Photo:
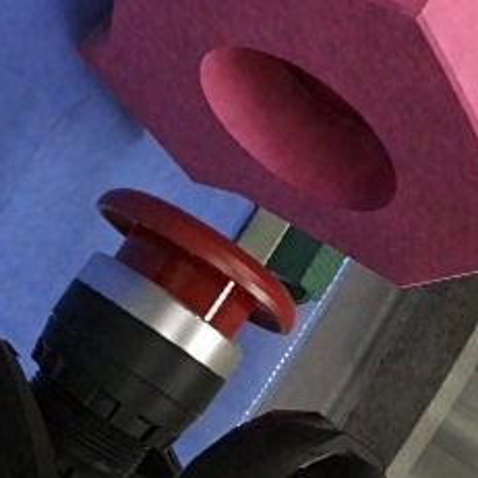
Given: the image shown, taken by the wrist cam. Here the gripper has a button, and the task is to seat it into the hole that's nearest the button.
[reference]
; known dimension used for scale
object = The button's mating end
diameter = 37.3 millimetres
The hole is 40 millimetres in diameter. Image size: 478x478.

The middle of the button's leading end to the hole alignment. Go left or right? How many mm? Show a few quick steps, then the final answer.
Leading end at [212, 239], hole at [294, 134]
Gap along the axis ≈ 23.3 mm
Pushed straight in, it lands at [293, 133]
Its miss has a component of 1.5 px left
Scale that way ≈ 5.88 px/mm
Offset = 1.5 / 5.88 = 0.3 mm
Final answer: right, 0.3 mm
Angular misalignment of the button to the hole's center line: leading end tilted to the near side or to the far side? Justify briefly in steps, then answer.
If it were straight, the button would be seen about 76° from end-on
It's seen about 80° from end-on
Its rear end leans 80 - 76 = 4° to the far side, so its leading end points to the near side
Final answer: near side
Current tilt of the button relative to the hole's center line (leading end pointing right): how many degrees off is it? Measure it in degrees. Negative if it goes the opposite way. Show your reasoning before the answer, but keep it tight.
Leading end at [212, 239]
30 mm back along its center line: [103, 395]
If it were straight, that would be at [91, 387]
The difference has a component of 14.5 px right
At about 6.41 px/mm, that's 14.5 / 6.41 = 2.3 mm
Its rear end leans asin(2.3 / 30) = 4° that way, so its leading end points left
Final answer: -4
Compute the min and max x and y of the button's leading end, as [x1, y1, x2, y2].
[132, 181, 295, 293]
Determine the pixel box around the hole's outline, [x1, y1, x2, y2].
[200, 46, 396, 211]
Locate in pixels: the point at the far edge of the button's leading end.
[203, 251]
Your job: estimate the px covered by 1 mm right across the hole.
5.9
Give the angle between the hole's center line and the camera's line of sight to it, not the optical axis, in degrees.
65°
